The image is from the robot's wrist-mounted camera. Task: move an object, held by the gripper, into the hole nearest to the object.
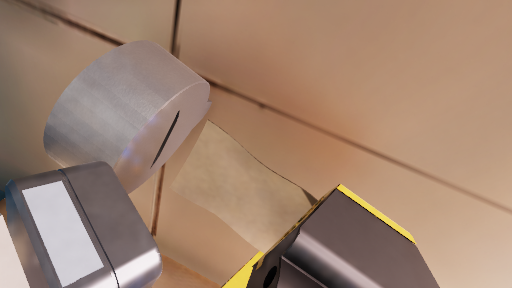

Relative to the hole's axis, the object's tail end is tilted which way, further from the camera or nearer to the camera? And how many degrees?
0°

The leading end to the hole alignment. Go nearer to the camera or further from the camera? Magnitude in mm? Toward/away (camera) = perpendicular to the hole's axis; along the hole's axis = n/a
Hard to tell from this view: probably between 29.0 mm further and 41.0 mm further. I'd look again from closer, or from another side.
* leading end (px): [187, 154]
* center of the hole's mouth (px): [165, 141]
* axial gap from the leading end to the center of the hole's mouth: 22.2 mm
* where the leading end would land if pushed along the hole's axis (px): [154, 129]
